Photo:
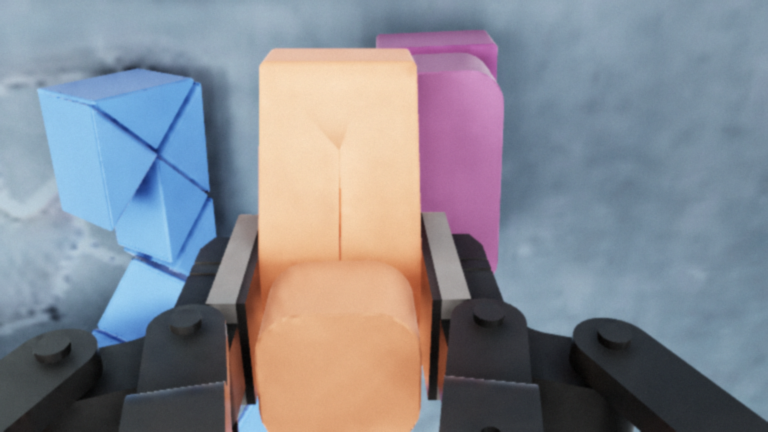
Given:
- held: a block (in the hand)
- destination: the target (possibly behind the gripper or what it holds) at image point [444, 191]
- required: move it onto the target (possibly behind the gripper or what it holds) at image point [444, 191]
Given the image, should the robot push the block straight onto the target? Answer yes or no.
No. Tilt the block's tail end 4° away from the camera, pivoting on its leading end. Turn it 2° counterclockwise, as seen from its tail end. Move the block 24.6 mm right and 6.2 mm away from the camera. Then push it straight on.
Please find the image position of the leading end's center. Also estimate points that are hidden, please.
(343, 183)
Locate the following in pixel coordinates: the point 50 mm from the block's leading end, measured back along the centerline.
(337, 283)
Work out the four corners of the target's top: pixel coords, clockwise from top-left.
(381, 74), (507, 68), (497, 291), (391, 295)
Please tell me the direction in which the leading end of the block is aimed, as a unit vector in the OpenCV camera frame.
[-0.04, -0.38, 0.92]
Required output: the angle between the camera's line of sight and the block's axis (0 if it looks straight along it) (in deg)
20°
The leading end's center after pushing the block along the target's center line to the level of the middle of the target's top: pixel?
(344, 175)
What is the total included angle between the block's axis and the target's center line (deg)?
4°
